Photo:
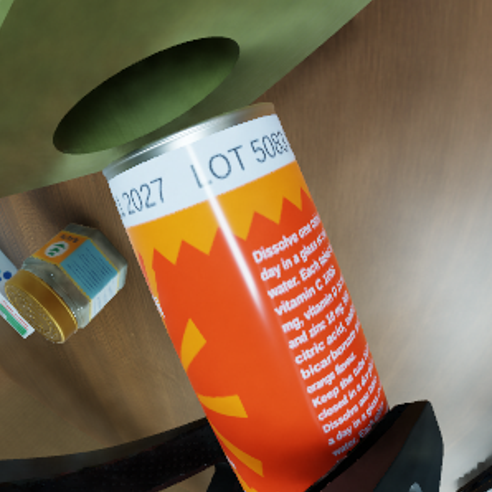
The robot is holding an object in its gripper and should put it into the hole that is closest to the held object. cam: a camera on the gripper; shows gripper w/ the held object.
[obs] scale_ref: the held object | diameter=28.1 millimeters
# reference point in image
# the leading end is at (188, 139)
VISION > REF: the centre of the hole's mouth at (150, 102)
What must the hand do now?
Tilt the object's back end 8° right and 5° to the near side, pivoting on its leading end. Move the object 2 mm left and 8 mm to the near side. Then slide it straight in.
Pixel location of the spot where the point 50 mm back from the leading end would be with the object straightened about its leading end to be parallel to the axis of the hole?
(345, 402)
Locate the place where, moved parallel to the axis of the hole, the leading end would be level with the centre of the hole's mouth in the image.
(171, 109)
